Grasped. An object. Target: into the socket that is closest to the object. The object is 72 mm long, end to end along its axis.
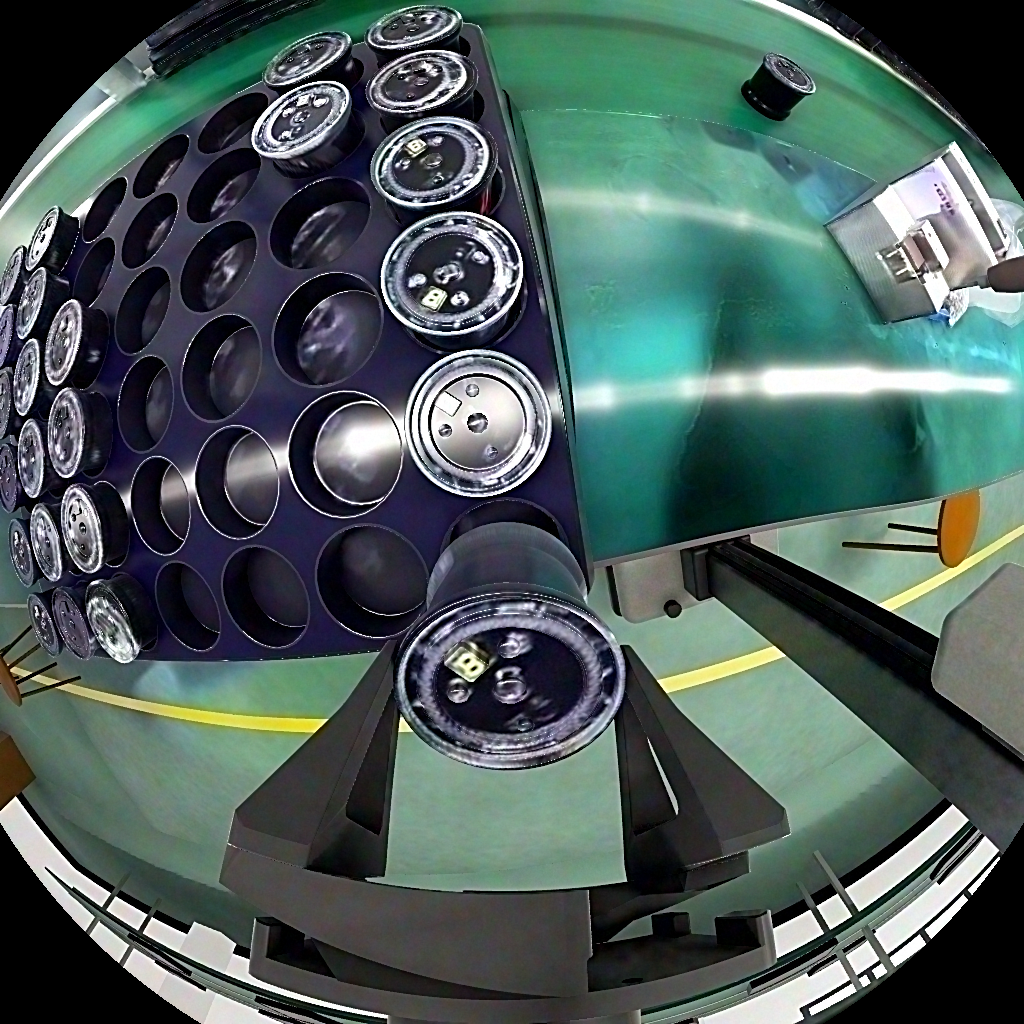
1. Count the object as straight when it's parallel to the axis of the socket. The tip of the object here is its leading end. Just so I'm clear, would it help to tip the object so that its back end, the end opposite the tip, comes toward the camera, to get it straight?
Yes
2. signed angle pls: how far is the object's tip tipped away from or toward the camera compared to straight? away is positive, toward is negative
-4°
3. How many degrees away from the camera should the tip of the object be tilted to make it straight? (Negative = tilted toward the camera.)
4°
